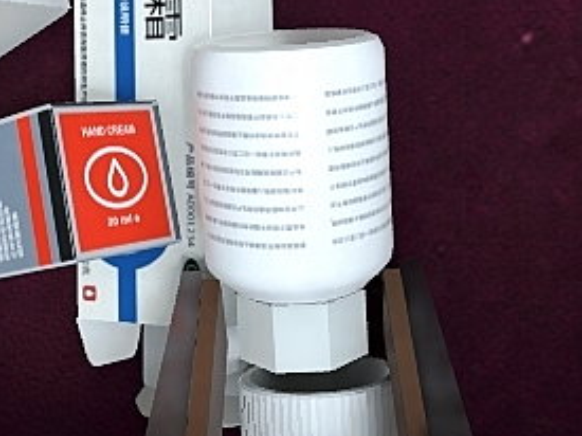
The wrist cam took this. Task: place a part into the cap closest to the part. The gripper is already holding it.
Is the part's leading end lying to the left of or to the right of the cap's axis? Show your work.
Leading end at (304, 346), cap at (319, 373)
Gap along the axis ≈ 5.4 mm
Pushed straight in, it lands at (306, 376)
Its miss has a component of 13.6 px left
Scale that way ≈ 5.59 px/mm
Offset = 13.6 / 5.59 = 2.4 mm
Answer: left

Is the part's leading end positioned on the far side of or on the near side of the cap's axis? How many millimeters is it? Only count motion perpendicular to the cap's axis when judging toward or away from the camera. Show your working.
Leading end at (304, 346), cap at (319, 373)
Gap along the axis ≈ 5.4 mm
Pushed straight in, it lands at (306, 376)
Its miss has a component of 3.1 px to the near side
Scale that way ≈ 1.44 px/mm
Offset = 3.1 / 1.44 = 2.2 mm
Answer: near side, 2.2 mm

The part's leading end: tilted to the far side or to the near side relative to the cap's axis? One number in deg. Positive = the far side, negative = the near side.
9
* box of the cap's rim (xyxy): [248, 355, 389, 392]
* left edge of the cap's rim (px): (248, 376)
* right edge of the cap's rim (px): (390, 369)
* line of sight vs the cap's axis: 76°
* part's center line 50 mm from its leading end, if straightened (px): (288, 66)
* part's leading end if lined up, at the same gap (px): (317, 342)
